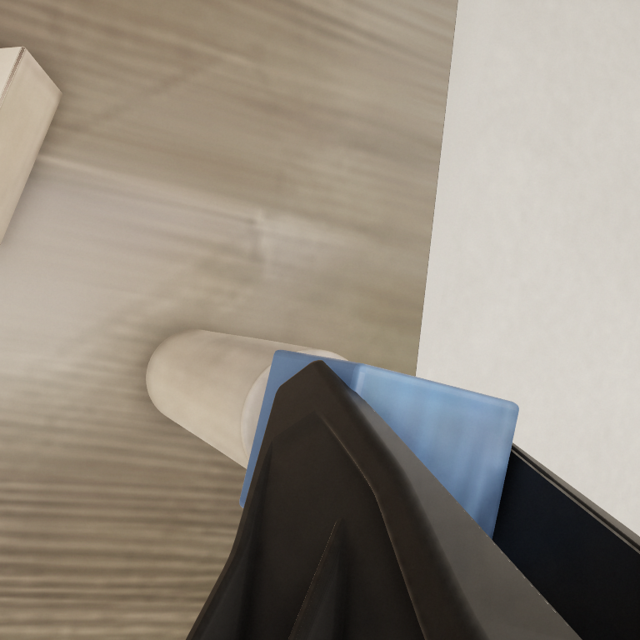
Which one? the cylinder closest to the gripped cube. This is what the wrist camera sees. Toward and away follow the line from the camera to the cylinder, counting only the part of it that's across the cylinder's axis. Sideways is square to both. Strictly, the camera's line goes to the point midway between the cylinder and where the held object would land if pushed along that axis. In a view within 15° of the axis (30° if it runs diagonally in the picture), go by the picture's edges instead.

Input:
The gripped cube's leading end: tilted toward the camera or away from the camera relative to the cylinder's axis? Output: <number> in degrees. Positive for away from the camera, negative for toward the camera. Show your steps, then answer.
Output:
If it were straight, the gripped cube would be seen about 29° from end-on
It's seen about 30° from end-on
Its back end leans 30 - 29 = 1° away from the camera, so its leading end points toward the camera
Final answer: -1
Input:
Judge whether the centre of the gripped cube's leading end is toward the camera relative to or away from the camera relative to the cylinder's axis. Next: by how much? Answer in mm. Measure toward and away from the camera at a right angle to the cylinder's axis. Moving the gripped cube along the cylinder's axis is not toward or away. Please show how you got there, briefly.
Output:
Leading end at [330, 440], cylinder at [311, 421]
Gap along the axis ≈ 17.6 mm
Pushed straight on, it lands at [291, 424]
Its miss has a component of 17.8 px toward the camera
Scale that way ≈ 4.45 px/mm
Offset = 17.8 / 4.45 = 4.0 mm
Final answer: Toward, 4.0 mm
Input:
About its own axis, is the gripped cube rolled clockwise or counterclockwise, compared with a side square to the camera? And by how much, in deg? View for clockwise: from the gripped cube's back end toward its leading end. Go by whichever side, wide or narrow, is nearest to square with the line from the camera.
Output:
Counterclockwise, 9 degrees
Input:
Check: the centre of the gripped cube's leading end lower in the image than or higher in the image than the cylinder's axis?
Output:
Lower
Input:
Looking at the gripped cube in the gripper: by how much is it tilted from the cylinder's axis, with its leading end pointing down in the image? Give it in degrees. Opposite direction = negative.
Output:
+1
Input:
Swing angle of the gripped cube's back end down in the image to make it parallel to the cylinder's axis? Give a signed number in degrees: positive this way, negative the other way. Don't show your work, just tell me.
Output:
+1
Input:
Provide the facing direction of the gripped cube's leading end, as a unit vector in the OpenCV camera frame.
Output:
[-0.45, -0.03, 0.89]
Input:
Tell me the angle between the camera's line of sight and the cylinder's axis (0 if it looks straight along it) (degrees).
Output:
27 degrees
